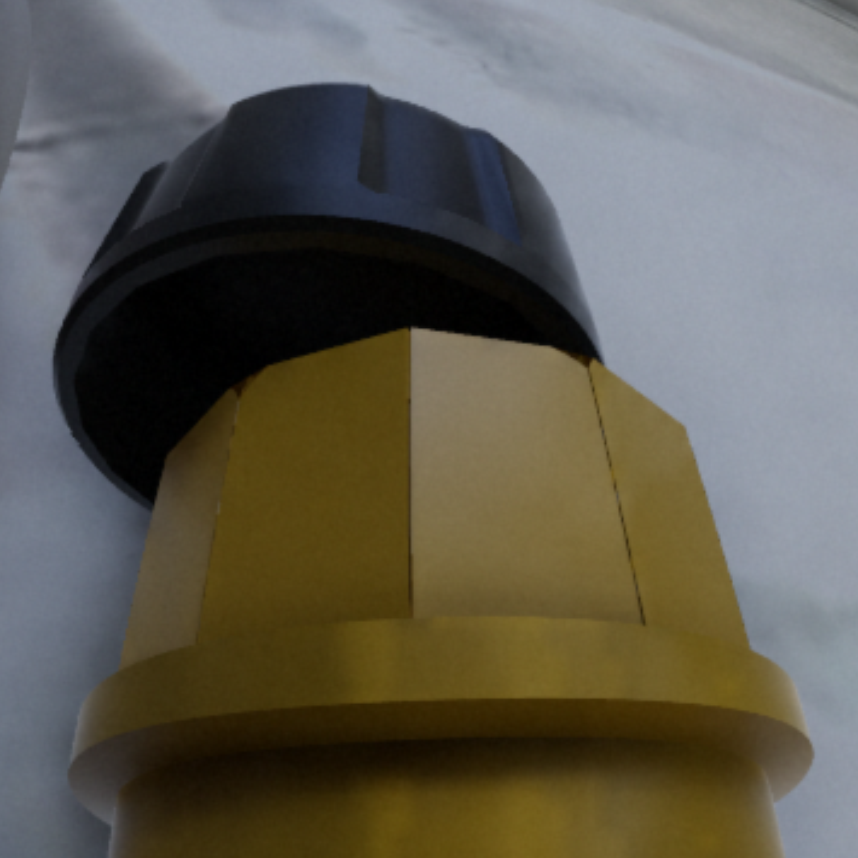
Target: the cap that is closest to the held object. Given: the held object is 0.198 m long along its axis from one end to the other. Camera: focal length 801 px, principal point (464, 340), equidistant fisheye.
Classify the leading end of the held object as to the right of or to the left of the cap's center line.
Right

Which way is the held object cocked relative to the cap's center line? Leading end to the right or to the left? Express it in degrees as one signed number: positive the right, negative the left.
0

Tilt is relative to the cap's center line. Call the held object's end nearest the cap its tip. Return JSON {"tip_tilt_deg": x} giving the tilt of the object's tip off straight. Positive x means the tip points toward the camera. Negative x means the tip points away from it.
{"tip_tilt_deg": -6}

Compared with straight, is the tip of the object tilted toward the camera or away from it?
The tip is tilted 6° away from the camera.
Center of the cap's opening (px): (326, 442)
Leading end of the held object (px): (432, 533)
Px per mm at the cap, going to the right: 10.9
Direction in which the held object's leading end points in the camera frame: [-0.05, -0.66, 0.75]

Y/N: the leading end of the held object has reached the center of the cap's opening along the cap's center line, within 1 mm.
No
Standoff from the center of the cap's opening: 9.3 mm
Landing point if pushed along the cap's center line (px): (431, 443)
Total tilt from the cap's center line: 7°
